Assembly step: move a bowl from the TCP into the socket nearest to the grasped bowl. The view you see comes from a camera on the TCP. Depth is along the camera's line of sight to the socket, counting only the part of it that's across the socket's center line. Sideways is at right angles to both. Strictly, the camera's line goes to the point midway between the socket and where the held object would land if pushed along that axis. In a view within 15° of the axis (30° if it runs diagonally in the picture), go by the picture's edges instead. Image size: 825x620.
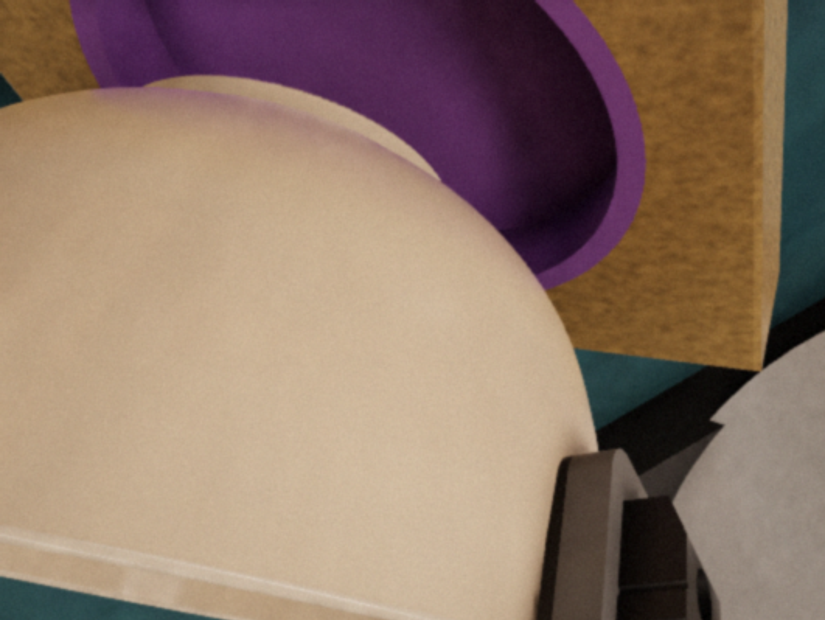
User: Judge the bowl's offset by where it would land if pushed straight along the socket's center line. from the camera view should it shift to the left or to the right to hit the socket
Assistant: to the right
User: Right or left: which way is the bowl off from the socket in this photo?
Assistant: It's off to the left.
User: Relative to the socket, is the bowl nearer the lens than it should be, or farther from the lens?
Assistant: Farther
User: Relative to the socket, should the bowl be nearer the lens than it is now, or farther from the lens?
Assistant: Nearer
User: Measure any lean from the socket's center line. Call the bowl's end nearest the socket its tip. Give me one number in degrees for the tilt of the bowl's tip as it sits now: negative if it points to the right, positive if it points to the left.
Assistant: +9.8°
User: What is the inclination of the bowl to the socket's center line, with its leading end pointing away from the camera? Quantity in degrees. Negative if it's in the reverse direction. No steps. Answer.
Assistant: -7.4
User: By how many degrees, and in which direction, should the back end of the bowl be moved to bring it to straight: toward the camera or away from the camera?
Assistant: 7.4°, toward the camera
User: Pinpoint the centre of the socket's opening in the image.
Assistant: (355, 126)
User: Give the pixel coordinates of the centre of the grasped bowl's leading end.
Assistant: (287, 173)
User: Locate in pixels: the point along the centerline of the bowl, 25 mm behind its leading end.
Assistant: (246, 325)
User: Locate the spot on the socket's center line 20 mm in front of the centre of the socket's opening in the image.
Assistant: (307, 228)
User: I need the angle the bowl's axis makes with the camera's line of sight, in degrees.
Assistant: 64.1
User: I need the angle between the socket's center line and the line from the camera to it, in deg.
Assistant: 52.5
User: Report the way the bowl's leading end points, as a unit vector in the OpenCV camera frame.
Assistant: [0.17, -0.94, 0.30]
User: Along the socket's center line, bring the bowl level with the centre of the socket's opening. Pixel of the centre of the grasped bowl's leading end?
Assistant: (307, 132)
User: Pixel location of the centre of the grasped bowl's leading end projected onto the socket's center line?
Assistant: (335, 168)
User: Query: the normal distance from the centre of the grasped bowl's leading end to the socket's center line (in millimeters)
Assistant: 9.2
